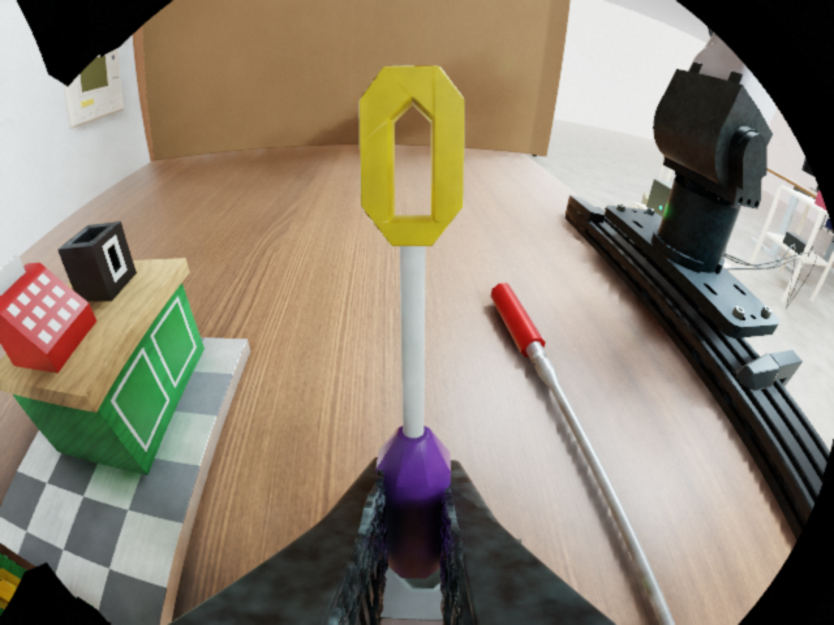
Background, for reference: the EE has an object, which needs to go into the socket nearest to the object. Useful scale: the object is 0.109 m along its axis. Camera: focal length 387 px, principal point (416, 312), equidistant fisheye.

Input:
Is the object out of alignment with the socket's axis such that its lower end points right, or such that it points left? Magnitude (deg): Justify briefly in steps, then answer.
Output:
Lower end at (414, 559)
50 mm back along its center line: (413, 414)
If it were straight, that would be at (428, 471)
The difference has a component of 14.3 px left
At about 5.74 px/mm, that's 14.3 / 5.74 = 2.5 mm
Its top leans asin(2.5 / 50) = 3° that way, so its lower end points right
=> right, 3°
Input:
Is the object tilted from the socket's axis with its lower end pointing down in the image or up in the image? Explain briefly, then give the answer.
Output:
Lower end at (414, 559)
50 mm back along its center line: (413, 414)
If it were straight, that would be at (428, 471)
The difference has a component of 61.7 px up in the image
At about 4.66 px/mm, that's 61.7 / 4.66 = 13.2 mm
Its top leans asin(13.2 / 50) = 15° that way, so its lower end points down in the image
=> down
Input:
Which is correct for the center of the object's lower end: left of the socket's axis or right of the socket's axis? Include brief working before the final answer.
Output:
Lower end at (414, 559), socket at (423, 566)
Gap along the axis ≈ 31.5 mm
Pushed straight in, it lands at (410, 584)
Its miss has a component of 13.2 px left
Scale that way ≈ 2.95 px/mm
Offset = 13.2 / 2.95 = 4.5 mm
=> left
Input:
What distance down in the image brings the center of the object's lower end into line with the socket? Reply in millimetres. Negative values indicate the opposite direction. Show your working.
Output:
Lower end at (414, 559), socket at (423, 566)
Gap along the axis ≈ 31.5 mm
Pushed straight in, it lands at (410, 584)
Its miss has a component of 17.4 px down in the image
Scale that way ≈ 2.64 px/mm
Offset = 17.4 / 2.64 = 6.6 mm
=> -6.6
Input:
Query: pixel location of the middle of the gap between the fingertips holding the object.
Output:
(416, 477)
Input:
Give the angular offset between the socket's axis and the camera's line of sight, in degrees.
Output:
16°
